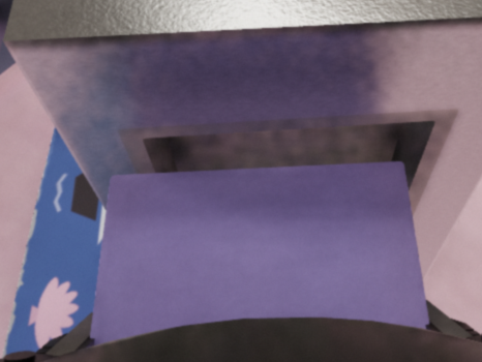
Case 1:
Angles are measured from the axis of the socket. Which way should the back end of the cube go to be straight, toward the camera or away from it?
Toward the camera, by 3°.

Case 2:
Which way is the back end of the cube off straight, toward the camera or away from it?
Away from the camera, by 3°.

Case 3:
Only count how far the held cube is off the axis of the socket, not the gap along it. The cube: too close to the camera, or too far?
Too close

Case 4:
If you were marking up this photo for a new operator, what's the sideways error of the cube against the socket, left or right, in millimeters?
Left, 9.3 mm

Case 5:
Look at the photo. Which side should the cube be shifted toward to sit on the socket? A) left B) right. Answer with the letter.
B

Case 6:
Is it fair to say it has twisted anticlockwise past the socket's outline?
No

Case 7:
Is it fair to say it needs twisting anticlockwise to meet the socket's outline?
Yes

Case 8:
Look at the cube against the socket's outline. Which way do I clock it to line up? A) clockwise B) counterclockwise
B
